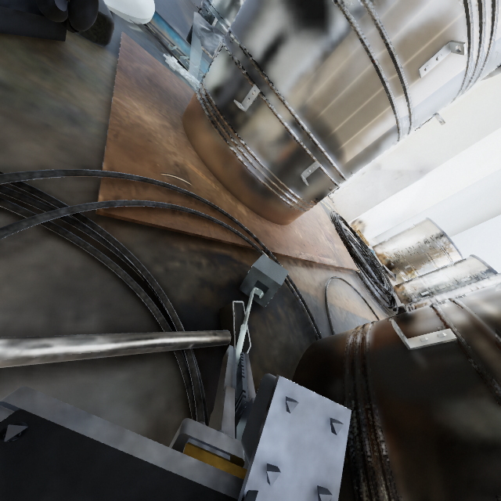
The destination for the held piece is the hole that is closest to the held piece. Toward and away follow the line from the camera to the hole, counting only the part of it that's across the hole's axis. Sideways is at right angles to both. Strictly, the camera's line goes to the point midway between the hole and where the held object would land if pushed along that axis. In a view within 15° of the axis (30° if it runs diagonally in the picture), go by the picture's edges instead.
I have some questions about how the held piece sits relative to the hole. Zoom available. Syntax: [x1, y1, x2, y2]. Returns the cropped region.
[190, 240, 290, 340]
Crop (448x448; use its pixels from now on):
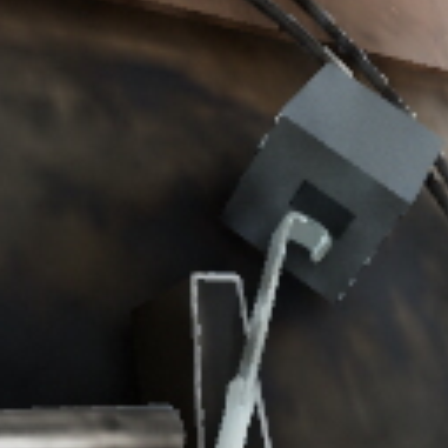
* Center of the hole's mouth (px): x=321, y=210
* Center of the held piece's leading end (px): x=304, y=228
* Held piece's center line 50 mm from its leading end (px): x=277, y=358
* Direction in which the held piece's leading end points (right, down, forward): [0.16, -0.43, 0.89]
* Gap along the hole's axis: 13.2 mm
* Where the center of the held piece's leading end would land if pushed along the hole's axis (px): x=320, y=204
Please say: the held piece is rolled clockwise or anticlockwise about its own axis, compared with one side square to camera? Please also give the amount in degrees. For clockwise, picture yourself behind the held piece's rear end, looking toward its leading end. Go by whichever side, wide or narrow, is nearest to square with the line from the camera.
Clockwise, 18.1°
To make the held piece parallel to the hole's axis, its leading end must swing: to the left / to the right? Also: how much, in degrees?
Right, 14.7°
